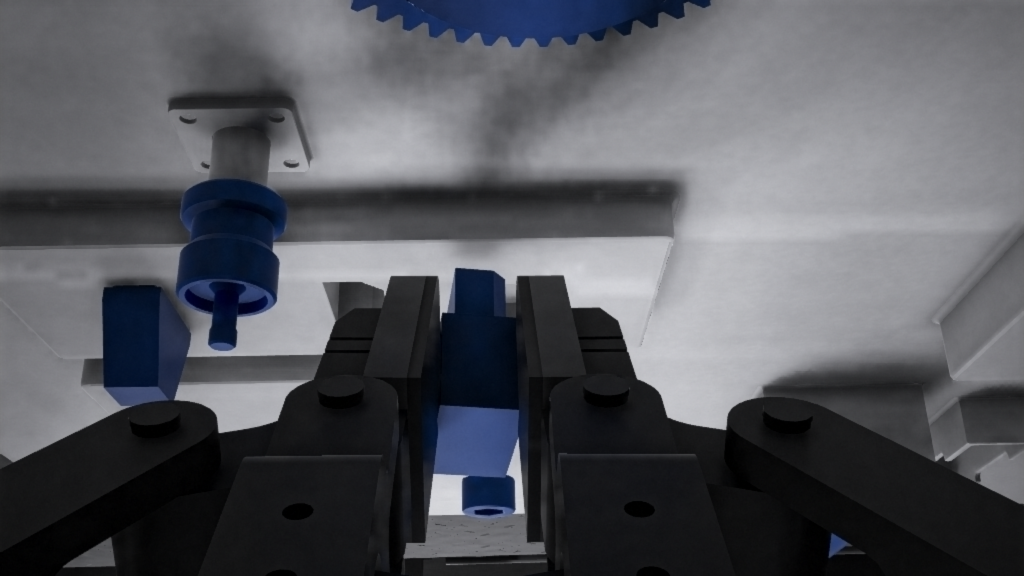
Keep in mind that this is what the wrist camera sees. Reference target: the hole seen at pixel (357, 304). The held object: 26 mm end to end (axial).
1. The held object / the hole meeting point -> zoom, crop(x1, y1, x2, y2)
crop(280, 50, 790, 560)
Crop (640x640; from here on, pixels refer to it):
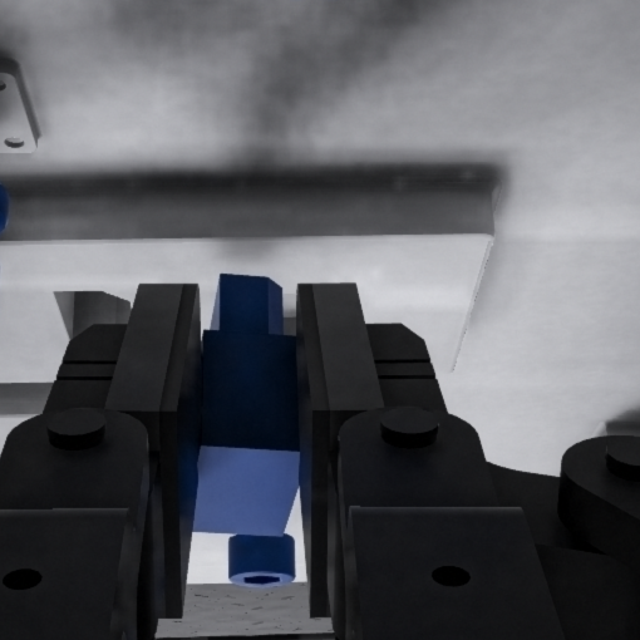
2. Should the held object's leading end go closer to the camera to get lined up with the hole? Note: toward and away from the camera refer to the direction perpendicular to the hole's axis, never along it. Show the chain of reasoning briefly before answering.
Leading end at (244, 314), hole at (96, 319)
Gap along the axis ≈ 8.9 mm
Pushed straight in, it lands at (243, 252)
Its miss has a component of 70.0 px closer to the camera
Scale that way ≈ 3.1 px/mm
Offset = 70.0 / 3.1 = 22.6 mm
Answer: No
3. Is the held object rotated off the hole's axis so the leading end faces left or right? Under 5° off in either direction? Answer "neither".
neither
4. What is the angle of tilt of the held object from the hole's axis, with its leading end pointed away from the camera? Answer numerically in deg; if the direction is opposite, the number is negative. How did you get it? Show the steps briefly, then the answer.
If it were straight, the held object would be seen about 66° from end-on
It's seen about 54° from end-on
Its tail end leans 66 - 54 = 12° closer to the camera, so its leading end points farther from the camera
Answer: 12
